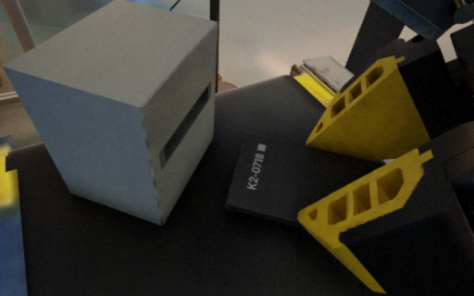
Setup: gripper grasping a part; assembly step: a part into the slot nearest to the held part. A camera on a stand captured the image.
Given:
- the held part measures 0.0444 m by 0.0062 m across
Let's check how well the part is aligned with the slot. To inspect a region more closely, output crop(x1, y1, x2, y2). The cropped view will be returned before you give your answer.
crop(120, 0, 400, 280)
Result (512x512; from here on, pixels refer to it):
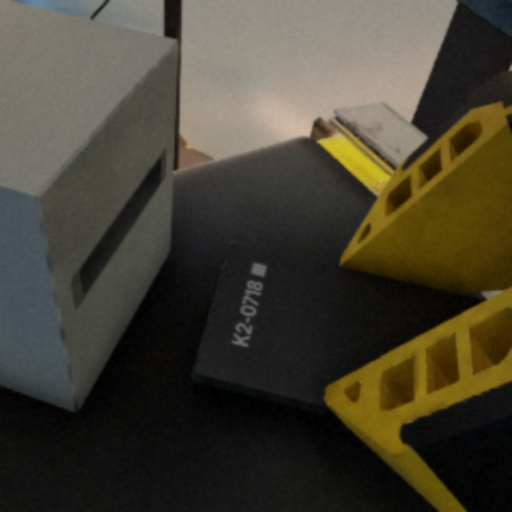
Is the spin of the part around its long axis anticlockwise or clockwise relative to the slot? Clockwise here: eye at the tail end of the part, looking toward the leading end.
anticlockwise
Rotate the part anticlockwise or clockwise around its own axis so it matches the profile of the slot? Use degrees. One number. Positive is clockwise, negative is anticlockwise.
13
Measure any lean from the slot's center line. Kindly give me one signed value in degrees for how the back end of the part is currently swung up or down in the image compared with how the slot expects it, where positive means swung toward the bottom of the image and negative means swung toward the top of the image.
-4°
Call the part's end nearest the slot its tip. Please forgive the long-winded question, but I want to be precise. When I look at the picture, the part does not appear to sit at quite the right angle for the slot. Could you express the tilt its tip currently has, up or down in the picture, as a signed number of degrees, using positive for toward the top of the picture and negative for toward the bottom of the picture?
-4°
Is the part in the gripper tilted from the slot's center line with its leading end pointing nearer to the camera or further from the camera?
nearer
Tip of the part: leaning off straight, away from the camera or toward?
Toward
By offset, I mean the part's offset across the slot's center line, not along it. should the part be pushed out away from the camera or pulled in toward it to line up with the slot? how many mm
pulled in toward the camera, 23 mm
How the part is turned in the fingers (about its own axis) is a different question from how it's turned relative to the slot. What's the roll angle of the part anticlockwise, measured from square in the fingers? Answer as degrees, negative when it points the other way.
13
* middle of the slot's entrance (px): (125, 220)
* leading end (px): (212, 306)
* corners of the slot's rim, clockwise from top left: (161, 156), (160, 182), (83, 297), (79, 270)
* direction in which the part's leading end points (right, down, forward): [-0.97, -0.23, 0.10]
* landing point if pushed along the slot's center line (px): (133, 282)
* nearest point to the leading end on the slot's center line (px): (216, 247)
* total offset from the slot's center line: 28 mm
